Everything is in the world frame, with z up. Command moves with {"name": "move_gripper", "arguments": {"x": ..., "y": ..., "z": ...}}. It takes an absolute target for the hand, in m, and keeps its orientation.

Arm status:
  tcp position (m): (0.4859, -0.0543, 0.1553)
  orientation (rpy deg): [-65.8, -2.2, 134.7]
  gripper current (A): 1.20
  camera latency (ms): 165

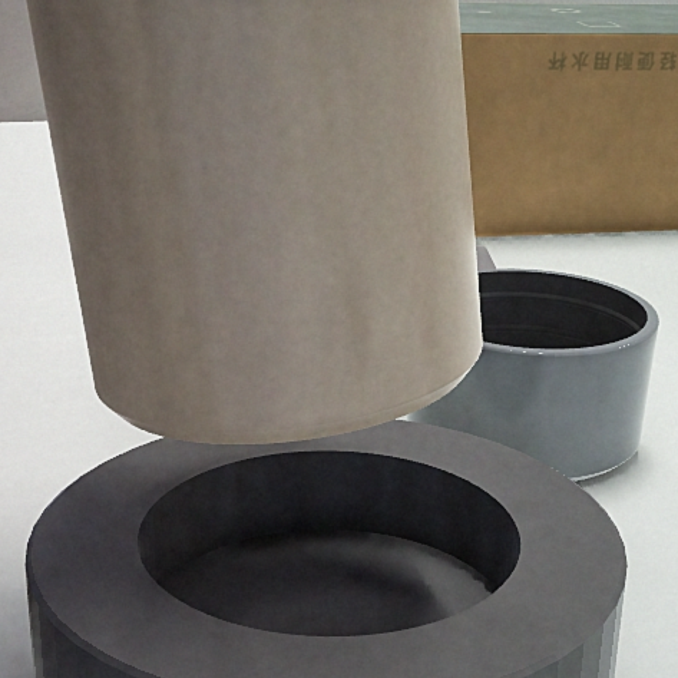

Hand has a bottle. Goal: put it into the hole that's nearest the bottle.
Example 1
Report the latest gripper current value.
1.20 A
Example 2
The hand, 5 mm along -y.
{"name": "move_gripper", "arguments": {"x": 0.4859, "y": -0.0593, "z": 0.1553}}
